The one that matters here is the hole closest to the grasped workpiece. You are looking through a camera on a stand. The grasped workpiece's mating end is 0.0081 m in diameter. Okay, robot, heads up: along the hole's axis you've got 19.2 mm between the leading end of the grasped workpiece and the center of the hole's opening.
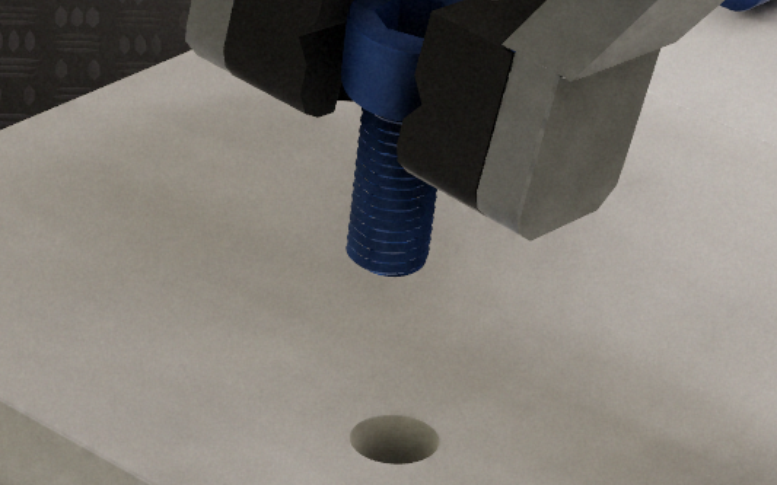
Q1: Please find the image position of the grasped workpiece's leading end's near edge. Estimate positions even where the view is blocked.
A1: (385, 279)
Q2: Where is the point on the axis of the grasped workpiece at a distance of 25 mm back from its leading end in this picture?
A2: (413, 40)
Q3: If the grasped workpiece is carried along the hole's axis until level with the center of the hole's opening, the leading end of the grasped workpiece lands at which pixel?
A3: (377, 417)
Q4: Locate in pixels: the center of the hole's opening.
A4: (394, 438)
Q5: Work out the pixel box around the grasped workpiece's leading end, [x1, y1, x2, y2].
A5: [345, 229, 427, 279]
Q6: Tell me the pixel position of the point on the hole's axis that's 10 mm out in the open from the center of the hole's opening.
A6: (399, 354)
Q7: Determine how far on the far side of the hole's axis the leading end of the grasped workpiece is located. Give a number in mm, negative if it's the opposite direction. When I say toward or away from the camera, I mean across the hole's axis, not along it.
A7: 3.7
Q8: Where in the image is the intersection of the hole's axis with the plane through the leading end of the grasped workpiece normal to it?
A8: (404, 274)
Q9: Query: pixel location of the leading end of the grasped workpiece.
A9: (387, 254)
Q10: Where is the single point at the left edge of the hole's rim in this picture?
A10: (350, 435)
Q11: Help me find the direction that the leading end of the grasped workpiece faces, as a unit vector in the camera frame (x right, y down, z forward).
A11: [-0.13, 0.76, 0.63]
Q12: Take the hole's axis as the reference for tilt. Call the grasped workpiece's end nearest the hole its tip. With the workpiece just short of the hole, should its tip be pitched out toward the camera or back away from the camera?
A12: Out toward the camera
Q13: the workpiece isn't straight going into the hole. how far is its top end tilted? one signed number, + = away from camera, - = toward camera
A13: -7°
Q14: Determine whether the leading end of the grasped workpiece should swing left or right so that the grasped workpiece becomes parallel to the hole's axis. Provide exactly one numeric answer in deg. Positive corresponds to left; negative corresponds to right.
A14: -3
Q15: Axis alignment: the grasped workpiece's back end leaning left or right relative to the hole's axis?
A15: right
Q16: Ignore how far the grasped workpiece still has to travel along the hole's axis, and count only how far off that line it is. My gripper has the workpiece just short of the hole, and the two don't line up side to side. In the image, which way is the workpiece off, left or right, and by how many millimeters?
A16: Left, 1.9 mm
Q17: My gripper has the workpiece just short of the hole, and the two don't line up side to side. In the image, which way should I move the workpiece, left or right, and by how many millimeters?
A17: Right, 1.9 mm
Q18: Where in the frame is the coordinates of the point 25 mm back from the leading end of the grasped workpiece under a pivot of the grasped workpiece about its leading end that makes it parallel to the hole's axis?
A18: (400, 24)
